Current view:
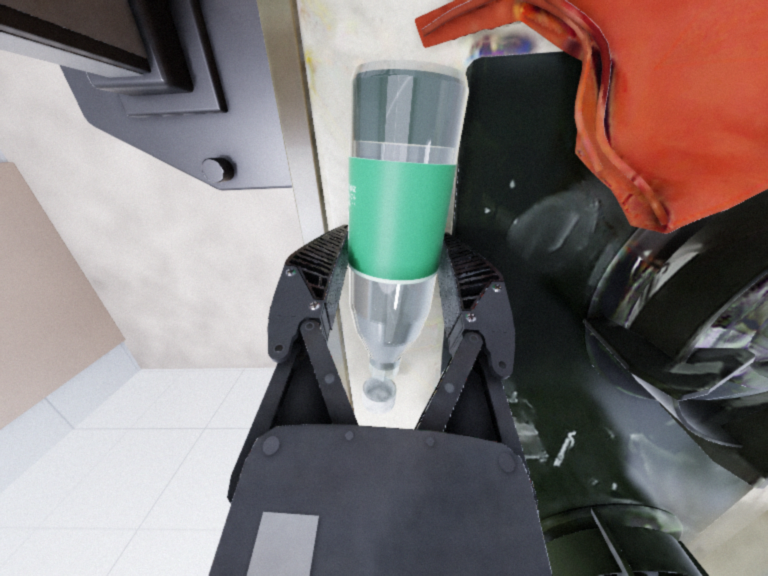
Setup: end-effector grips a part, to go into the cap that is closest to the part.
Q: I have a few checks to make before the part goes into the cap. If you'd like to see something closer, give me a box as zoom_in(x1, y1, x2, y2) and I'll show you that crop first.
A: zoom_in(260, 270, 430, 440)
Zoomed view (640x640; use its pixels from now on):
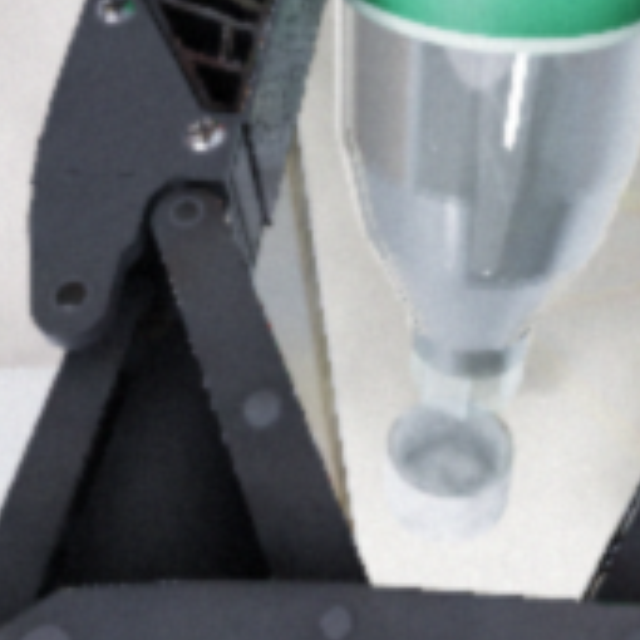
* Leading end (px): (465, 377)
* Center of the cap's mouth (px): (450, 443)
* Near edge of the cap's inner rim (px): (446, 491)
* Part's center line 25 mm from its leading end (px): (473, 286)
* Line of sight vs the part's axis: 45°
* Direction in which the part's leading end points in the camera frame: [-0.07, 0.88, 0.47]
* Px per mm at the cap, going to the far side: 3.6
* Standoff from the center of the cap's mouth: 20.3 mm
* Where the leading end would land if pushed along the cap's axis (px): (459, 443)
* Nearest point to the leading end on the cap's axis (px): (457, 376)

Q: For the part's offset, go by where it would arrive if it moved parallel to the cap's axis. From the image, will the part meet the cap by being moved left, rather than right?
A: Yes

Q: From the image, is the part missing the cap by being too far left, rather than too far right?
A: No
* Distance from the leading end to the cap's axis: 1.9 mm
